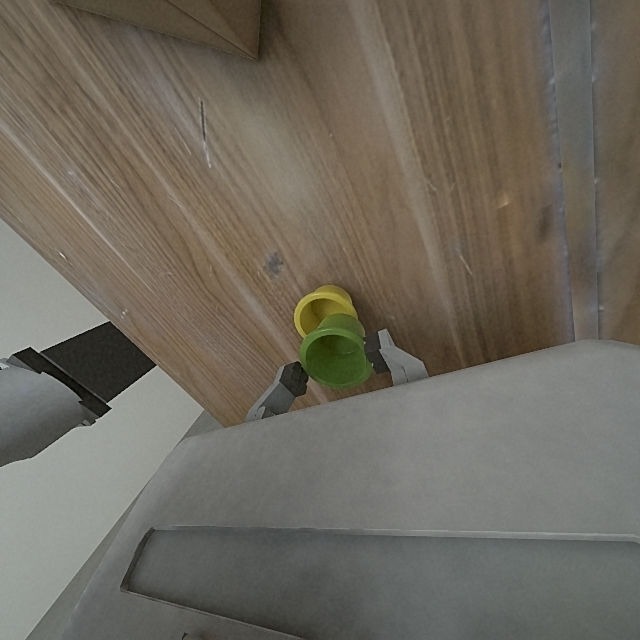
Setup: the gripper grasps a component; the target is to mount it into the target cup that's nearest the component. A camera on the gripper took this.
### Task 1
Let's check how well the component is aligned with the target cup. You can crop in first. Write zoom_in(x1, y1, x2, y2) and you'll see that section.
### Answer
zoom_in(260, 250, 390, 380)
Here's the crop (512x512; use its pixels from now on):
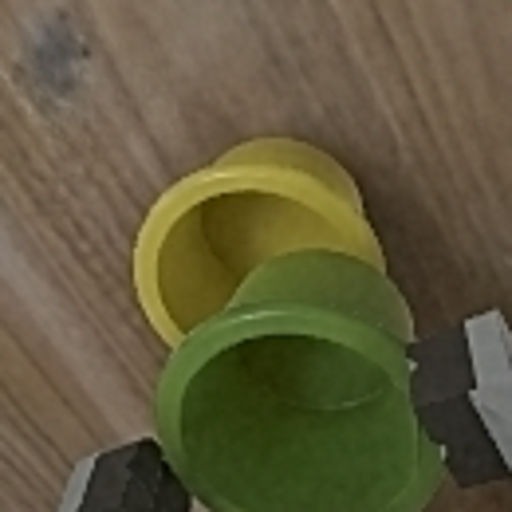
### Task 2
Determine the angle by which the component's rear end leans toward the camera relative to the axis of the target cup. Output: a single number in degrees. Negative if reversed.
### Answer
2.6
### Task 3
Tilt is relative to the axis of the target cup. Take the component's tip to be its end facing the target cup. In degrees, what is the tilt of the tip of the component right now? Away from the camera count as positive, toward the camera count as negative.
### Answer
+2.6°
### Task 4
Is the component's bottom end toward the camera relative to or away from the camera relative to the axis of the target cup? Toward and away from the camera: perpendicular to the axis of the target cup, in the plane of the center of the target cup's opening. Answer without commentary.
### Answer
away
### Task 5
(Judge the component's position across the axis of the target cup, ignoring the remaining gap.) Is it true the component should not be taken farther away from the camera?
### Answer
Yes
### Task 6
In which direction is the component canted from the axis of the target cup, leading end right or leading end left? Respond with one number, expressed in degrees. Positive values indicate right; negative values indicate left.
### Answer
1.5
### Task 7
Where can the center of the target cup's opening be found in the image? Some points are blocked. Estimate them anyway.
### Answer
(255, 287)
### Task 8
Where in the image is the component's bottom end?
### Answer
(319, 332)
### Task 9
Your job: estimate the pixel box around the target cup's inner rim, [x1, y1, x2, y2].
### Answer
[156, 190, 360, 371]
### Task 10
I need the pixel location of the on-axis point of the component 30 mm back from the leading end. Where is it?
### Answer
(300, 416)
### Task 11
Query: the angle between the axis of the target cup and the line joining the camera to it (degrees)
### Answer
31.5°
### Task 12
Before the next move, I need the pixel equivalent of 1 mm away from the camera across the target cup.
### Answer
4.0
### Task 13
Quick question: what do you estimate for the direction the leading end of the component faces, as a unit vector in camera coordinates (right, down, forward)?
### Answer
[0.20, -0.44, 0.88]
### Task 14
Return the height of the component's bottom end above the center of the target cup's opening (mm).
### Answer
4.1 mm
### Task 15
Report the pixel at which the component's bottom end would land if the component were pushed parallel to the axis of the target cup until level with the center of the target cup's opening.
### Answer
(321, 322)
